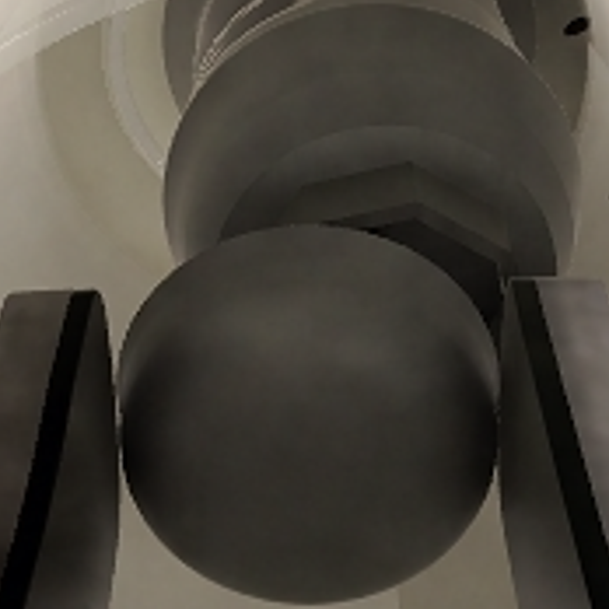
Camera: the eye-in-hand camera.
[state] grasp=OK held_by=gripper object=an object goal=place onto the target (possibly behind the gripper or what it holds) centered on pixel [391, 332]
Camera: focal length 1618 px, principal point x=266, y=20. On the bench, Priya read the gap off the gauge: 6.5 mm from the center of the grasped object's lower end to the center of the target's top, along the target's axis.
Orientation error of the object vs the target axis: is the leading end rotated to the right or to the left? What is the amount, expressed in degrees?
Right, 1°
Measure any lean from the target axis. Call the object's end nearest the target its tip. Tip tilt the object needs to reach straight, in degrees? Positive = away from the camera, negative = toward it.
+3°
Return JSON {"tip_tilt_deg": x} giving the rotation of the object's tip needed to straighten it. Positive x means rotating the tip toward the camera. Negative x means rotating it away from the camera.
{"tip_tilt_deg": -3}
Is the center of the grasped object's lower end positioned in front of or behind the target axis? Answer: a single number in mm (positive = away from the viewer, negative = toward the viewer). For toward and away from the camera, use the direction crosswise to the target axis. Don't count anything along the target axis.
0.5
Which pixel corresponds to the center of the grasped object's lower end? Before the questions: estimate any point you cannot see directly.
x=307, y=391
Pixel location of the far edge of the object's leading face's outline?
x=324, y=542
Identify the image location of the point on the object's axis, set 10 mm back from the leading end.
x=309, y=475
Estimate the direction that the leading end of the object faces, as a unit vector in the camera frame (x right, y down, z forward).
[0.01, -0.39, 0.92]
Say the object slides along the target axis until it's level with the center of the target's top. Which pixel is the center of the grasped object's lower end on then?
x=305, y=346
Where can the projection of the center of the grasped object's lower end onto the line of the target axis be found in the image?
x=397, y=377
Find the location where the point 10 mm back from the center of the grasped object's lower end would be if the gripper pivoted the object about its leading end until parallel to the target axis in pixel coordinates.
x=311, y=469
